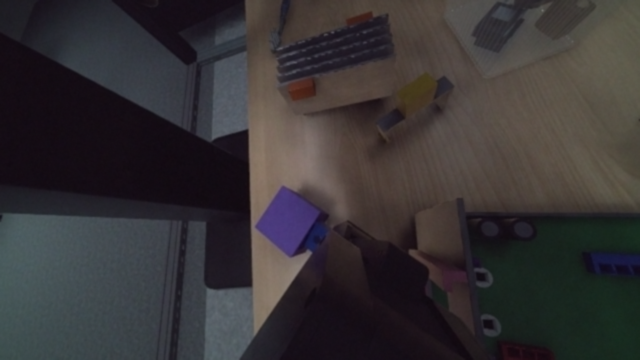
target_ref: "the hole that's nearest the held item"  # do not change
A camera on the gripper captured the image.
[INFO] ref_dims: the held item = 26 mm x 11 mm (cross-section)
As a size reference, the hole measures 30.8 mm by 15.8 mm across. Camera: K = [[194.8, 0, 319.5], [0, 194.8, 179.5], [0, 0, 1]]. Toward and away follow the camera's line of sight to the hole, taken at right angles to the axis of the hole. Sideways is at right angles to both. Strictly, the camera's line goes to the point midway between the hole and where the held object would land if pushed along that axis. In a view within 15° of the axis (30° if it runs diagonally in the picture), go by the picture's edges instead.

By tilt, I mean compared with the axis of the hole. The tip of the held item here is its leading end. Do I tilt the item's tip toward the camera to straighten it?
Yes.
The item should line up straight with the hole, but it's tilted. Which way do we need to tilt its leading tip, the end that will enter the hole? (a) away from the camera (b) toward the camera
b
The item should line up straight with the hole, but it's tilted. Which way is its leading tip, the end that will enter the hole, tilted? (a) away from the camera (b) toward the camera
a
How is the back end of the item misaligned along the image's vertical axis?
Tilted down
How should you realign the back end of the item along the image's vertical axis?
Tilt it up
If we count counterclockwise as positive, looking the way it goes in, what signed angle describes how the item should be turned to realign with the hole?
-14°
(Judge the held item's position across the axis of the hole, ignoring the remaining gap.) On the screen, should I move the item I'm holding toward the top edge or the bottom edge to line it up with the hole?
bottom
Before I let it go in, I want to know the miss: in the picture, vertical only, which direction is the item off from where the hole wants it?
Up
